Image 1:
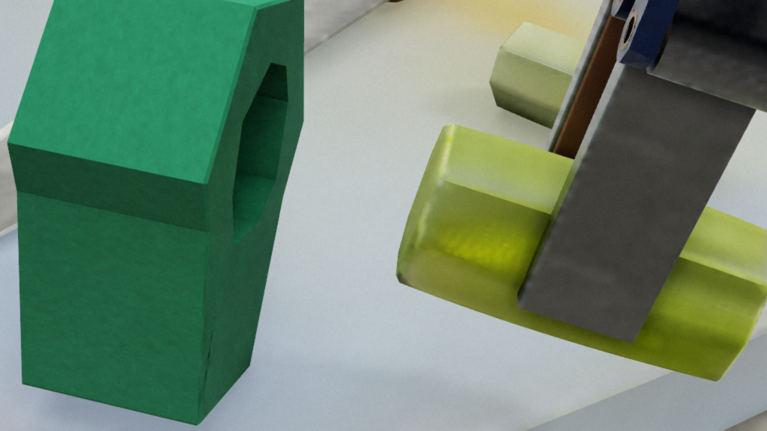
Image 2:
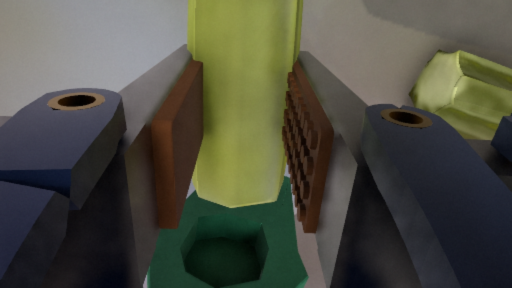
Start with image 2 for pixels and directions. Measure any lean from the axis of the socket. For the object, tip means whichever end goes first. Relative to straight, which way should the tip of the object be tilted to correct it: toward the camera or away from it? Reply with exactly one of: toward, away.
away
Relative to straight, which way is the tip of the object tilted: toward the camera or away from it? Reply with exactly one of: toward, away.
toward
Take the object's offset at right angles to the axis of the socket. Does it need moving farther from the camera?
No.
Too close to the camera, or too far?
Too far.
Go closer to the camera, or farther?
Closer.
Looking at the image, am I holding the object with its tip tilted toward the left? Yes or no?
No
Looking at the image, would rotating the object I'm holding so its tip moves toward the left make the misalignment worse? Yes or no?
No
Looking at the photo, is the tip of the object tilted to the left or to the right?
To the right.
